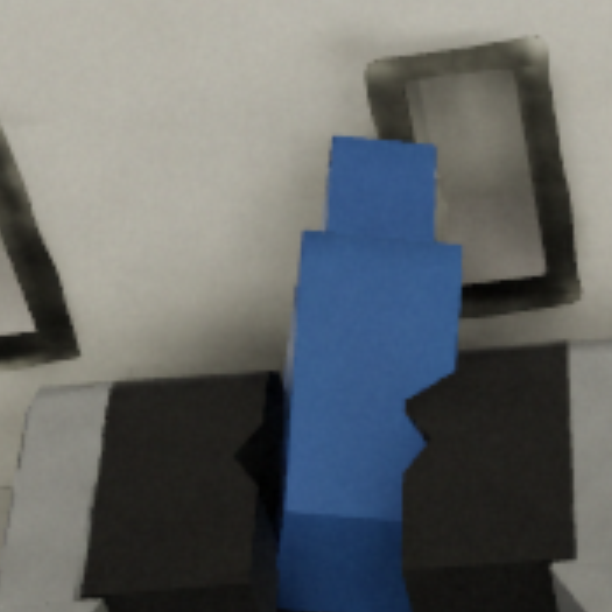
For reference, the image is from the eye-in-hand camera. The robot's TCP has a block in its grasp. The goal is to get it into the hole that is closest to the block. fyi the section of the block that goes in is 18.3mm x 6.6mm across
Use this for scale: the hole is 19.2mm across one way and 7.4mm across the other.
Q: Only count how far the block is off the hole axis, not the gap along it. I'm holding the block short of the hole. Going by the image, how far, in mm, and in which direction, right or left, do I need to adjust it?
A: 7 mm, right
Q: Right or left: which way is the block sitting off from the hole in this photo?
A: left
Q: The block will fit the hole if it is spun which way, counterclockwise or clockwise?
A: counterclockwise
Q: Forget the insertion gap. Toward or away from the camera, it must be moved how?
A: Toward the camera
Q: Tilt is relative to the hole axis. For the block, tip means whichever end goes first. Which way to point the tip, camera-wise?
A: Away from the camera.
